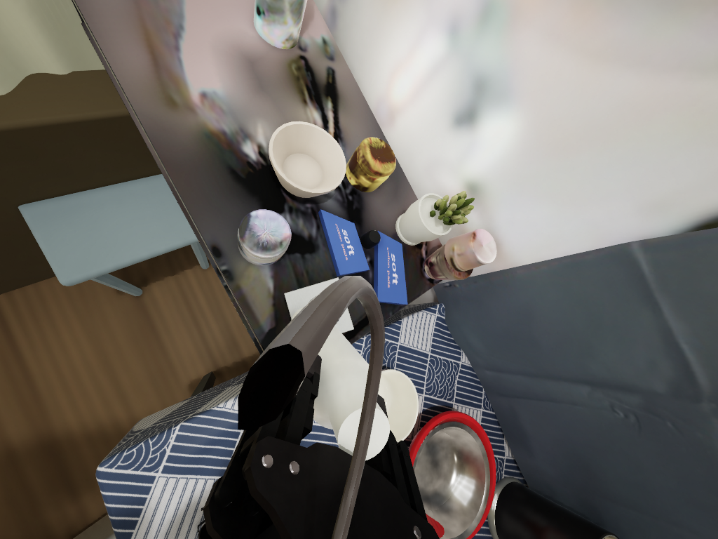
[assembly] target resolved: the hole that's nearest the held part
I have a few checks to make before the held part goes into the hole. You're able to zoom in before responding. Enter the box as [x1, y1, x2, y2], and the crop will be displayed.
[260, 280, 390, 410]
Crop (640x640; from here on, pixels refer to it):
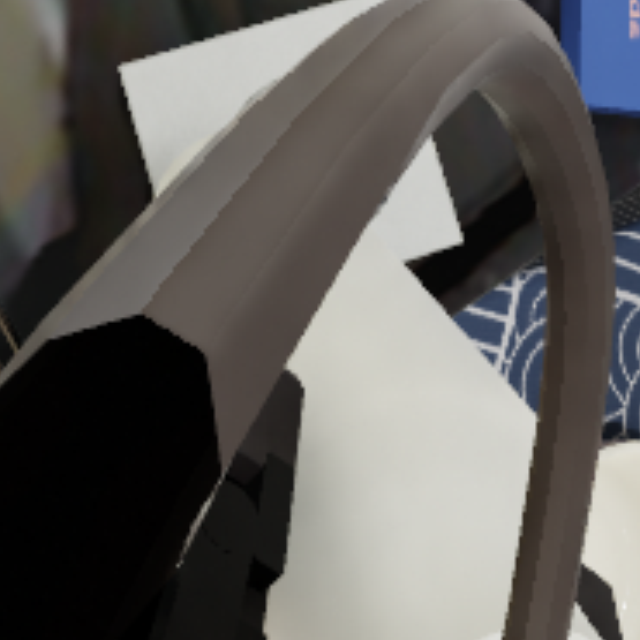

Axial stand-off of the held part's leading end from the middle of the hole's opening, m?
Unclear from nearly end-on: about 0.000 to 0.019 m. A look from the side would settle it.

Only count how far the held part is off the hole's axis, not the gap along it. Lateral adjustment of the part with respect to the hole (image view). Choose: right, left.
Right

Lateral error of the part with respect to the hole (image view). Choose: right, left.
Left
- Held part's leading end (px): [241, 214]
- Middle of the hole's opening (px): [311, 159]

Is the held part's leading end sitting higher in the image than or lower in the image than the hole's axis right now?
Lower
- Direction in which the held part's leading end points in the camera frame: [-0.30, -0.04, 0.95]
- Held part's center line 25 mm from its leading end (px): [255, 241]
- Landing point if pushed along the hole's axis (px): [243, 212]

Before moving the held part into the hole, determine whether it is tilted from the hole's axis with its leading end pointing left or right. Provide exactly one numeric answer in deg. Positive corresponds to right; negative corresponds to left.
-10

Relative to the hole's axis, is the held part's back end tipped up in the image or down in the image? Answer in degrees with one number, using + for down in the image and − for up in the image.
10
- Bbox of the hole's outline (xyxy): [222, 72, 397, 247]
